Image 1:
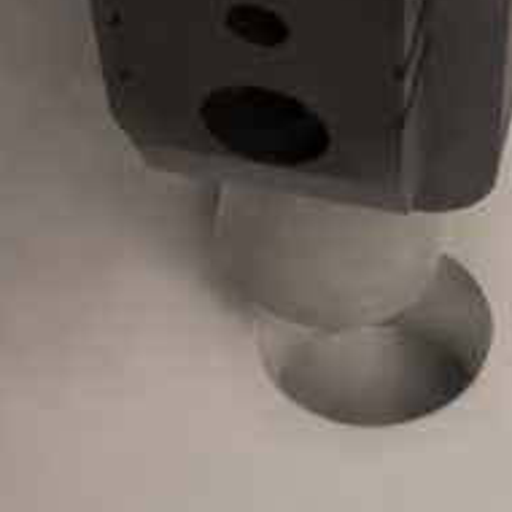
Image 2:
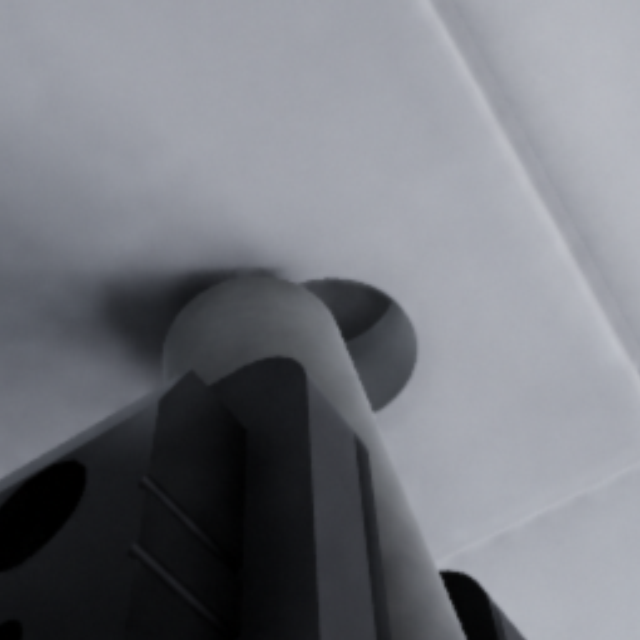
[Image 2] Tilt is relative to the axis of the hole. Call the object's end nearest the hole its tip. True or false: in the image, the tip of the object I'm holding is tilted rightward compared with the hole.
False
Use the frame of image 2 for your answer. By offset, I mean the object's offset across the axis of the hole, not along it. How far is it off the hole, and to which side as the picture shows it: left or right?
6.8 mm to the left
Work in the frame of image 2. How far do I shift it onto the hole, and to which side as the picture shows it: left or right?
6.8 mm to the right
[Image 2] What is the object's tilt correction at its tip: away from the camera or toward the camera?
The tip needs 5° toward the camera.
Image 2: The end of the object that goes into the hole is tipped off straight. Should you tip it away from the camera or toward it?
toward
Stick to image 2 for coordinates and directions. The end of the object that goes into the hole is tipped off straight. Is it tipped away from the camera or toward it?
away
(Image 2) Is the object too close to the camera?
Yes.
